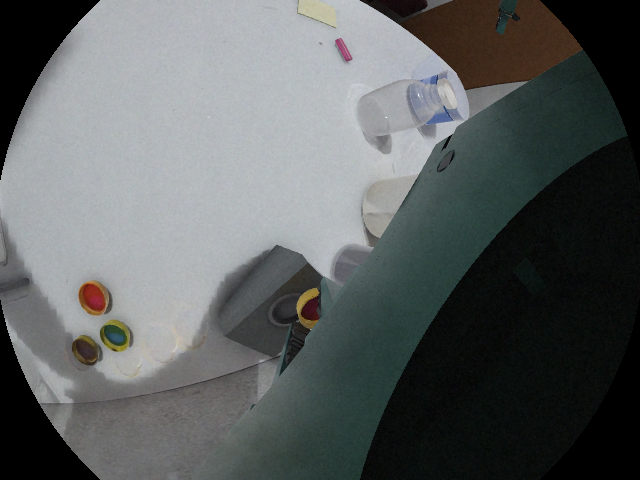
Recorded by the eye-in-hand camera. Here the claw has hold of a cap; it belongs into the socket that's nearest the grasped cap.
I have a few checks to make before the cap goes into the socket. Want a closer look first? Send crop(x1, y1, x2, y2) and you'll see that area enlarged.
crop(270, 180, 420, 330)
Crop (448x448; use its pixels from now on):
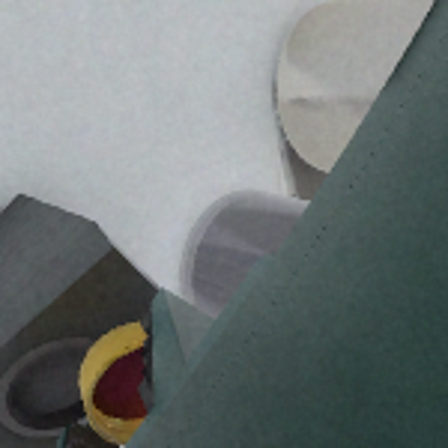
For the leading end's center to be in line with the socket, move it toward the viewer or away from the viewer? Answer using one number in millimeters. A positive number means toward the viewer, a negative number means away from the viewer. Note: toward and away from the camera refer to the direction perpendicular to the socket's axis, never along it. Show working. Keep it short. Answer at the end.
Leading end at [134, 369], socket at [59, 390]
Gap along the axis ≈ 18.4 mm
Pushed straight in, it lands at [101, 320]
Its miss has a component of 41.4 px toward the viewer
Scale that way ≈ 2.87 px/mm
Offset = 41.4 / 2.87 = 14.4 mm
So: -14.4
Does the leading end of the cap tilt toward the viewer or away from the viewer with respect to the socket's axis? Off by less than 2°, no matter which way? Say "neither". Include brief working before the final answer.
If it were straight, the cap would be seen about 49° from end-on
It's seen about 38° from end-on
Its tail end leans 49 - 38 = 11° toward the viewer, so its leading end points away from the viewer
So: away
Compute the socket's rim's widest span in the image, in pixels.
111 px
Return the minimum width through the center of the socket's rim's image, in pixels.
75 px
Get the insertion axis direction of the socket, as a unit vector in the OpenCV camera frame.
[-0.43, -0.43, 0.80]
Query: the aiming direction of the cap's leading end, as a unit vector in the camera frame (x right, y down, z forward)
[-0.33, -0.28, 0.90]
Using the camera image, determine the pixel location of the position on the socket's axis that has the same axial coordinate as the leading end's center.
[86, 442]
